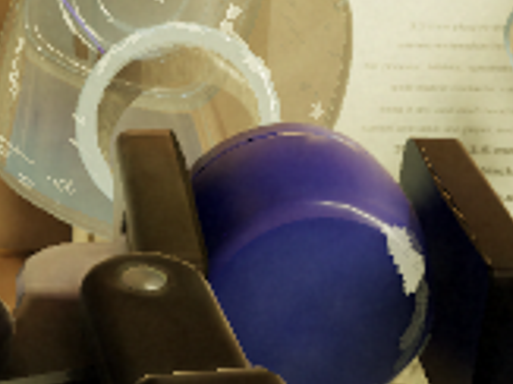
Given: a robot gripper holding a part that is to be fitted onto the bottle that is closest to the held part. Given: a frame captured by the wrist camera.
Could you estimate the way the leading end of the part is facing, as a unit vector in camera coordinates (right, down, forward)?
[-0.03, -0.42, 0.91]
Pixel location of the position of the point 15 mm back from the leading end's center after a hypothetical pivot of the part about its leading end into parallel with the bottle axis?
(297,269)
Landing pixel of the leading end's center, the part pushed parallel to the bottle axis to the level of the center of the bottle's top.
(248,154)
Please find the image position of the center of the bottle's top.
(185,155)
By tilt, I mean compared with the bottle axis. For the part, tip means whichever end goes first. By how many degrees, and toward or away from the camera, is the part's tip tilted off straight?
8.7 degrees, toward the camera.
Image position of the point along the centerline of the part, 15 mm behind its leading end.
(302,286)
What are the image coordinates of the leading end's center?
(279,227)
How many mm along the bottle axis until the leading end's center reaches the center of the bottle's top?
34.0 mm
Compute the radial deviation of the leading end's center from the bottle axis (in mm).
9.4
